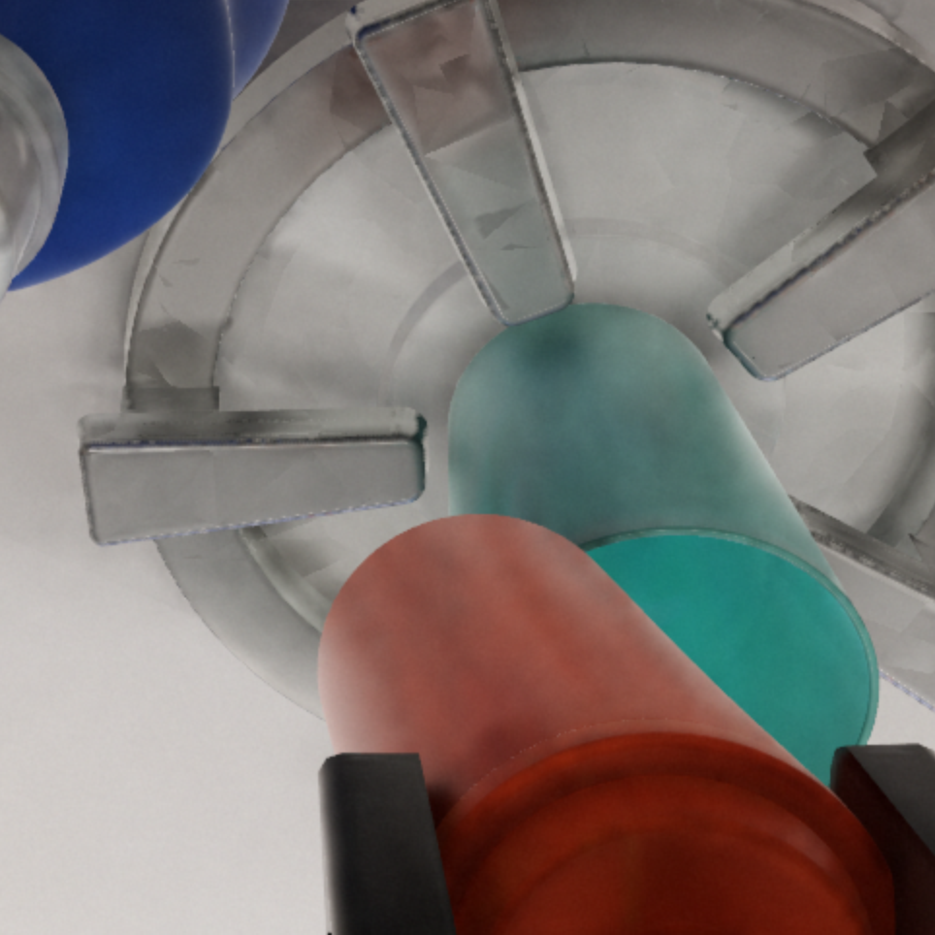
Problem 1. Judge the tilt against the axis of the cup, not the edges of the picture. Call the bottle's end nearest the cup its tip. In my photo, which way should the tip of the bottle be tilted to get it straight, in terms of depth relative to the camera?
Toward the camera
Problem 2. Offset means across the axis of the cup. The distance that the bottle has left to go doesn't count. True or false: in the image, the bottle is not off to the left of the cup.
False
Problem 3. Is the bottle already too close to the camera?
Yes
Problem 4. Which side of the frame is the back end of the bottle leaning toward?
Right
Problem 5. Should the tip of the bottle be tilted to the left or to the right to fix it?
The tip should be tilted to the right.
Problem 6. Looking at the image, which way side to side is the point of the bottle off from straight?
Left
